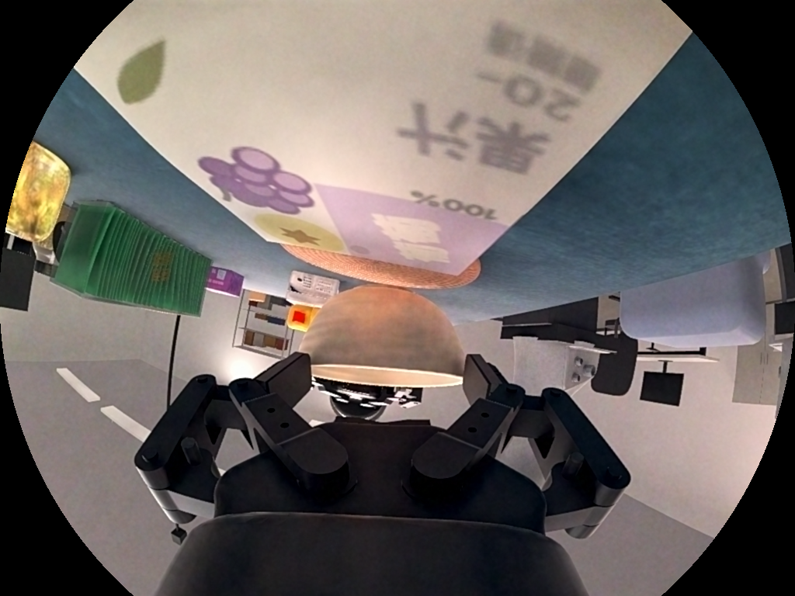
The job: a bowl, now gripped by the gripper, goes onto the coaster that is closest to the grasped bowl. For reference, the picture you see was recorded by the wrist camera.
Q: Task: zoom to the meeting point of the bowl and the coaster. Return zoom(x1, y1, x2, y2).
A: zoom(160, 140, 590, 570)
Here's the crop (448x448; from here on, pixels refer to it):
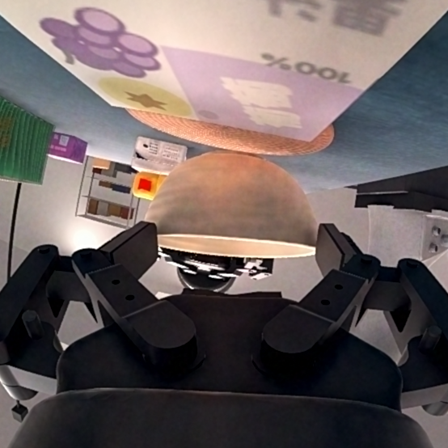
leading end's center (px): (233, 166)
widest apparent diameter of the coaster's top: 217 px
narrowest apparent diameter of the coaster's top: 62 px
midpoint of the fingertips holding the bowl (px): (235, 233)
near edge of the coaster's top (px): (226, 85)
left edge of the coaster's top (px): (123, 109)
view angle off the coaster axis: 75.2°
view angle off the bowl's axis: 67.3°
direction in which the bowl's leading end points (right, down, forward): [0.07, -0.92, 0.39]
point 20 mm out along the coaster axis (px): (217, 155)
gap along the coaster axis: 25.8 mm
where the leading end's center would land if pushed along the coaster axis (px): (240, 130)
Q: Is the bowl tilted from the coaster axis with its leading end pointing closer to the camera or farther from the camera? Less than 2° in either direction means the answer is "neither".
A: farther
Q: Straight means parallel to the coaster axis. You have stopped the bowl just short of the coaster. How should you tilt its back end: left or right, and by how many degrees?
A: Left, 4.7°
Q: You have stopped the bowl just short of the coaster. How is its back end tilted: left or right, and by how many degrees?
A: Right, 4.7°
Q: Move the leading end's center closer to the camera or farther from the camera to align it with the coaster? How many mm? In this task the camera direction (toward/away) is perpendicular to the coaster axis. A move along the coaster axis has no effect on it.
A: Hard to tell from this view: somewhere between 0.0 mm and 12.0 mm farther. I'd look again from closer, or from another side.
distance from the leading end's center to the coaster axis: 13.2 mm
